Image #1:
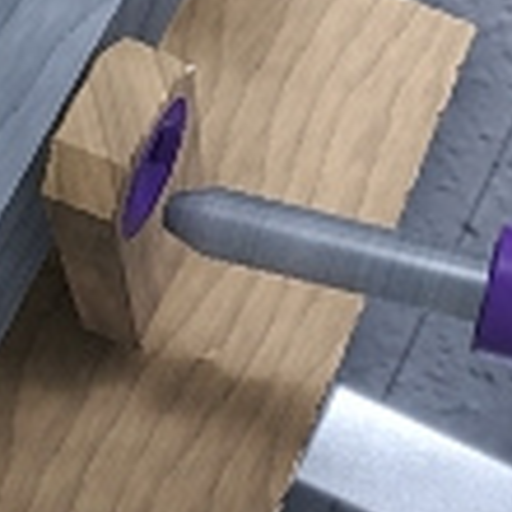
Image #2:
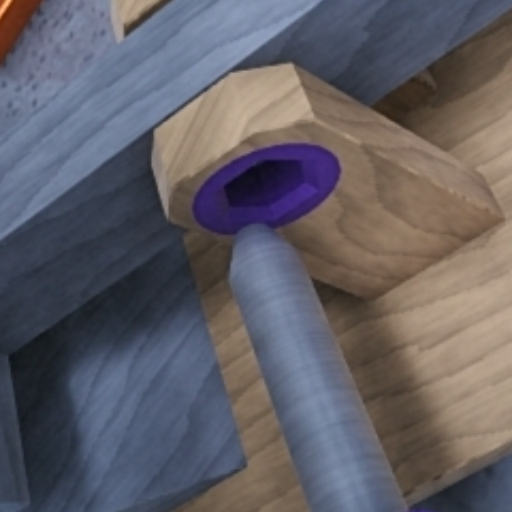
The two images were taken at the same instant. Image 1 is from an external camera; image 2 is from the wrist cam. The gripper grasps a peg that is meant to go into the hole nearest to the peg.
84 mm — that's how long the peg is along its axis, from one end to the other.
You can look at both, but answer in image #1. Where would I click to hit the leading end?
[167, 210]

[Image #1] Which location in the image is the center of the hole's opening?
[153, 167]

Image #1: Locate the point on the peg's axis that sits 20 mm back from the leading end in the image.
[343, 254]

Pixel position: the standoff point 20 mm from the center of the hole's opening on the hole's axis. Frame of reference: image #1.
[321, 235]

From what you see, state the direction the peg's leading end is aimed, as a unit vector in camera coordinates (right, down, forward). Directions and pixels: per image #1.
[-0.97, -0.24, 0.00]

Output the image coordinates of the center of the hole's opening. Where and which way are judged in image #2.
[267, 189]

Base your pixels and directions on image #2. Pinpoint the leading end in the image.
[251, 234]

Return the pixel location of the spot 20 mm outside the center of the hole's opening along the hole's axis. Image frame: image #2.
[327, 353]

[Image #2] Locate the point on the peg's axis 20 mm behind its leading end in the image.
[311, 389]

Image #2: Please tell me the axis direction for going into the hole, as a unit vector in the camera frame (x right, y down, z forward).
[-0.33, -0.77, 0.55]

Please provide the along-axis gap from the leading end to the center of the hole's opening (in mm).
3.4

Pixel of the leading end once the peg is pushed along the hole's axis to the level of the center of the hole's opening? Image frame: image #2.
[243, 209]

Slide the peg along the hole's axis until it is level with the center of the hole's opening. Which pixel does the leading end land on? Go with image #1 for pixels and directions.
[138, 198]

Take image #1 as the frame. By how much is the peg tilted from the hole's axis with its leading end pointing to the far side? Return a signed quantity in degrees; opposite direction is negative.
4

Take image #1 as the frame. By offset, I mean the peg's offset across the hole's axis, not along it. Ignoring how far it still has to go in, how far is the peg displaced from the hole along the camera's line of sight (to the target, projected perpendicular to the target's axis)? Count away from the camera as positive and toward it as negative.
-1.0 mm

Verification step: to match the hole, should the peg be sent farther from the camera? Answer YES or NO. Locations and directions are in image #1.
YES

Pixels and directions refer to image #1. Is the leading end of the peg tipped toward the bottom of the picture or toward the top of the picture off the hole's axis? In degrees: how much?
8° down
